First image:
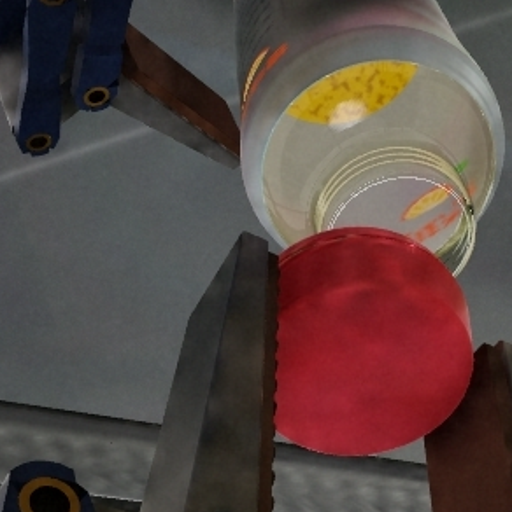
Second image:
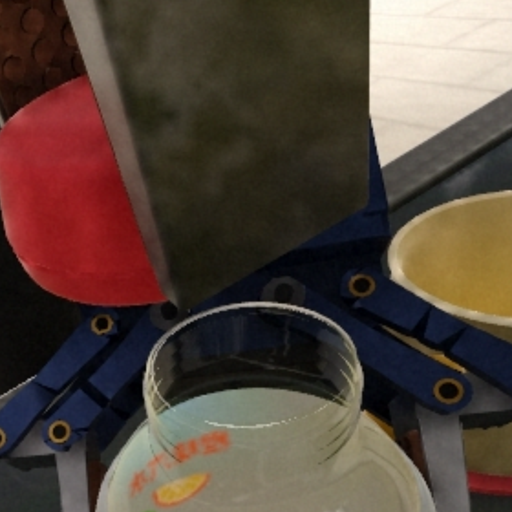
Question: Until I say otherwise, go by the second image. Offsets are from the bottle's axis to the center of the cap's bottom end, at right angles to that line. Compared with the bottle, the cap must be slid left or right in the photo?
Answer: Right
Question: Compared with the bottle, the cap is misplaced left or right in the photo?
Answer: Left
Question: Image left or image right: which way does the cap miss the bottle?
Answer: Image left
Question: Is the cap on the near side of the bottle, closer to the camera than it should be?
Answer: No
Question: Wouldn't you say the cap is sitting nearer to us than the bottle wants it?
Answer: No
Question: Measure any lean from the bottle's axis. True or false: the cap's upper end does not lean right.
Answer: true
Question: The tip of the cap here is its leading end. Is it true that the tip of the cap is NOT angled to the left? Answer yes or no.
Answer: yes
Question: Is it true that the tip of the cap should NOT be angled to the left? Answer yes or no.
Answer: no
